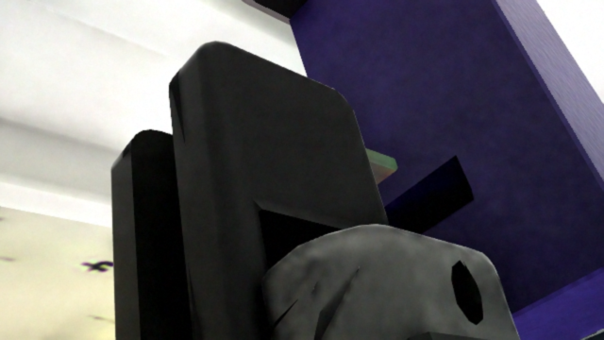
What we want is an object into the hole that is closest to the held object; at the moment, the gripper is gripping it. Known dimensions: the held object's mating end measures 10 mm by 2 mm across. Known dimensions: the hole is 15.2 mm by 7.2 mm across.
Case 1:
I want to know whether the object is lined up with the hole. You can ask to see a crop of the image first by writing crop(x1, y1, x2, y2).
crop(270, 60, 540, 330)
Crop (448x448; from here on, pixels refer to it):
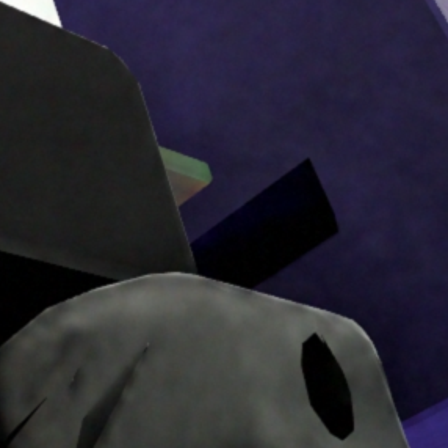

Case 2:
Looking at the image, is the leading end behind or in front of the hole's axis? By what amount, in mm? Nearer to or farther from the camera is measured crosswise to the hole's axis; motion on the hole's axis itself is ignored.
6.1 mm behind

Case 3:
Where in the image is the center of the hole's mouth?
(255, 240)

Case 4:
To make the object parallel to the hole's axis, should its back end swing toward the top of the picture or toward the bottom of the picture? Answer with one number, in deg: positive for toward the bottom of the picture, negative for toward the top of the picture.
0

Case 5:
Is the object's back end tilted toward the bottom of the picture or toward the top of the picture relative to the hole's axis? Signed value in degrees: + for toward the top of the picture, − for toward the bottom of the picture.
0

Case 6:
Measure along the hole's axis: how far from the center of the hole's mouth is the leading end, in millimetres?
5.0 mm

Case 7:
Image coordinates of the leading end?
(169, 204)

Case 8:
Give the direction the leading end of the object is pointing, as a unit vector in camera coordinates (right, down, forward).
[0.74, 0.22, 0.63]

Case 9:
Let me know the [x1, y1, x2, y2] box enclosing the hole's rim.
[180, 157, 341, 320]

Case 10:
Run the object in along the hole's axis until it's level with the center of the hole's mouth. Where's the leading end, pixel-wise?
(206, 215)

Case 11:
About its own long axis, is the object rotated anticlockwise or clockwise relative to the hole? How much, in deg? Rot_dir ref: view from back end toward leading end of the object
1° clockwise
